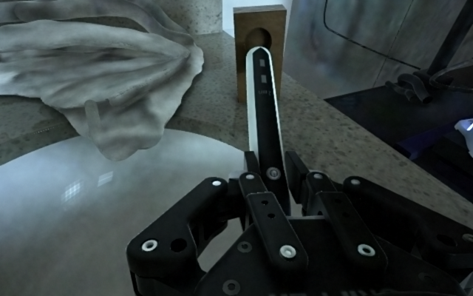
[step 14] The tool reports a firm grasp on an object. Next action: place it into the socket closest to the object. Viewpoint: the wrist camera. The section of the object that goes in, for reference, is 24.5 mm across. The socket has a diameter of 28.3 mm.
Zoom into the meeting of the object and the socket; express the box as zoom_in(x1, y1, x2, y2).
zoom_in(190, 0, 340, 150)
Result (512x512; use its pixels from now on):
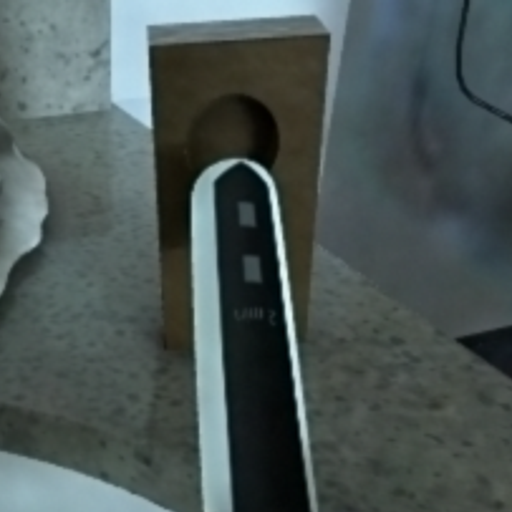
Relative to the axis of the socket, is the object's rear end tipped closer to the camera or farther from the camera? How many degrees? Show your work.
Leading end at [232, 191]
50 mm back along its center line: [246, 331]
If it were straight, that would be at [253, 271]
The difference has a component of 61.0 px farther from the camera
At about 3.67 px/mm, that's 61.0 / 3.67 = 16.6 mm
Its rear end leans asin(16.6 / 50) = 19° that way, so its leading end points closer to the camera
Answer: Farther, 19 deg
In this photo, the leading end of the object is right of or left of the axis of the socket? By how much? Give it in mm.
Left, 3.2 mm
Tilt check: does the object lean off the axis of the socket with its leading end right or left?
Right
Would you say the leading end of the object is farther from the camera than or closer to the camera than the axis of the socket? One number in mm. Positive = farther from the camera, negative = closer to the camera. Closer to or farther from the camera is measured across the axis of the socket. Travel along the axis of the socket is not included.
5.3
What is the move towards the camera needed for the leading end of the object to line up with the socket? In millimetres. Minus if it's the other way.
5.3
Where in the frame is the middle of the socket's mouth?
[232, 145]
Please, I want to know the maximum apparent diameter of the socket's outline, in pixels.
102 px
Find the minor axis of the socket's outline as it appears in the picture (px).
92 px
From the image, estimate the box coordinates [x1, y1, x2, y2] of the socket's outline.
[185, 93, 279, 194]
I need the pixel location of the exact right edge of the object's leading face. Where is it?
[273, 180]
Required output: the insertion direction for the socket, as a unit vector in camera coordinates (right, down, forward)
[-0.03, -0.67, 0.74]
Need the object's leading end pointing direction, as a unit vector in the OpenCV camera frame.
[-0.03, -0.89, 0.46]
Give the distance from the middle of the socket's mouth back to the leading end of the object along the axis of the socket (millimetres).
19.2 mm
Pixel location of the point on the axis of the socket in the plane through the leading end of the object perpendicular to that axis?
[238, 169]
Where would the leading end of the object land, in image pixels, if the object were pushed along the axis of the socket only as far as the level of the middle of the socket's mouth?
[226, 166]
